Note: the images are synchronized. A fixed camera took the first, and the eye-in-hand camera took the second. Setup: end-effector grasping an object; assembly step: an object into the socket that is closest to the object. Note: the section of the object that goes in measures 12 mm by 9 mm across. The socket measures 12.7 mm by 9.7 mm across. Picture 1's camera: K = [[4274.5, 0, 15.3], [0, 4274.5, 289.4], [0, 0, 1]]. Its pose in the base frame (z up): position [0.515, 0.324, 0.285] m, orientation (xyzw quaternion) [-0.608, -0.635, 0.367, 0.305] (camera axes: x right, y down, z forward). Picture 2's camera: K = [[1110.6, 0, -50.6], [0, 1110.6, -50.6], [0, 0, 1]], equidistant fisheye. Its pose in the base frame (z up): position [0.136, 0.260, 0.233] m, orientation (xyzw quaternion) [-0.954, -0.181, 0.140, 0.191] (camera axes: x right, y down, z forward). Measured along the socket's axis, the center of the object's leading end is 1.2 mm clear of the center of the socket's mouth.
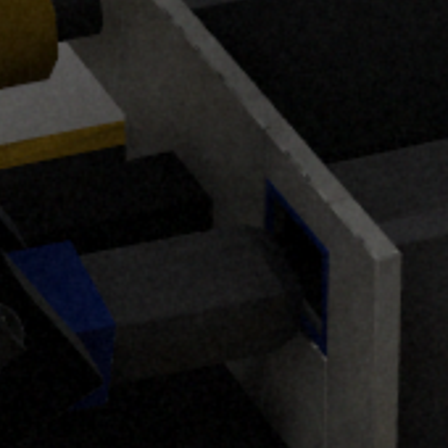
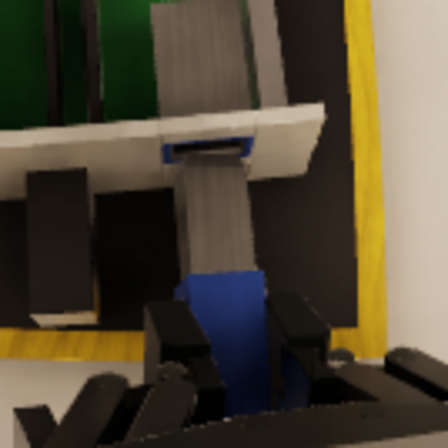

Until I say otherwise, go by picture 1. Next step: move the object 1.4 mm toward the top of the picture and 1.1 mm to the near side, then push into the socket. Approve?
Not yet. Twist the object 12 deg counterclockwise, as seen from its back end. Then make that move, and slide it straight in.
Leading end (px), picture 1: [284, 282]
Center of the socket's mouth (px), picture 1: [295, 266]
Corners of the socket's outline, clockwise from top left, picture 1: [270, 196], [320, 256], [319, 338], [270, 277]
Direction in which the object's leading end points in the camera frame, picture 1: [0.93, -0.18, 0.31]
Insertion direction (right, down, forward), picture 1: [0.94, -0.21, 0.28]
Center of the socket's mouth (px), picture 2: [207, 150]
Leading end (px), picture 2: [207, 159]
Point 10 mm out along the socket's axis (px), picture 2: [212, 202]
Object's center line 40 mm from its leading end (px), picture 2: [225, 371]
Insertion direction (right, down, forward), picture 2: [-0.01, -0.89, 0.46]
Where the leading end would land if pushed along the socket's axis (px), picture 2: [206, 153]
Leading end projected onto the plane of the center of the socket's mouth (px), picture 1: [294, 280]
